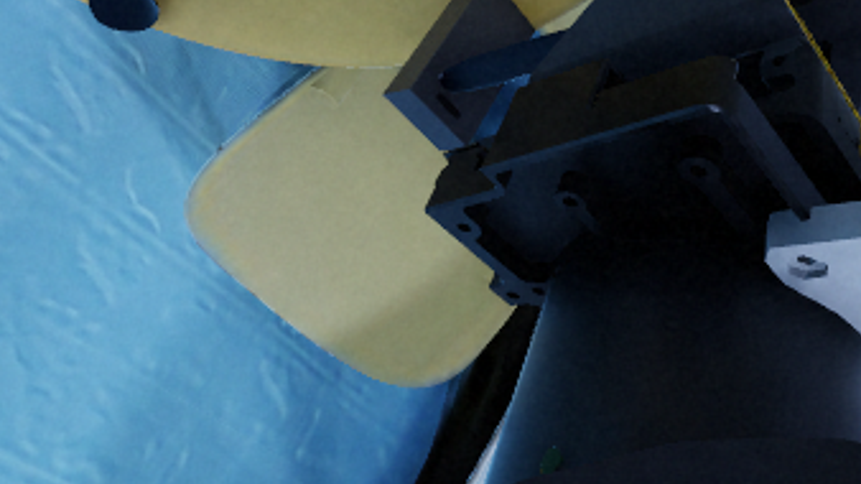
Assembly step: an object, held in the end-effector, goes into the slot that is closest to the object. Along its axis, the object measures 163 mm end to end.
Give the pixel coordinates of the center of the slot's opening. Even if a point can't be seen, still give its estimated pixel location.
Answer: (448, 105)
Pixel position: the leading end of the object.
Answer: (444, 84)
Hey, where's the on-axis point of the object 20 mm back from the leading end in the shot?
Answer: (485, 72)
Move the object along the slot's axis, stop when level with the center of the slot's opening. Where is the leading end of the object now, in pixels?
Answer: (443, 84)
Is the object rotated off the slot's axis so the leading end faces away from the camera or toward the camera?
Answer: Toward
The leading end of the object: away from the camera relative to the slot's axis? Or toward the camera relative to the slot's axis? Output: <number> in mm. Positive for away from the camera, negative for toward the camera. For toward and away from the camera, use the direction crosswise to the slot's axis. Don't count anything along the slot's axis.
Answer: -0.5
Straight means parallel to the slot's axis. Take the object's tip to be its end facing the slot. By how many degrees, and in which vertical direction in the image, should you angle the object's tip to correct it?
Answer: 4° up
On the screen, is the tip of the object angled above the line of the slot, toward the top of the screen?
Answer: No
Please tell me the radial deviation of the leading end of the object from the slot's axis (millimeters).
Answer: 7.8
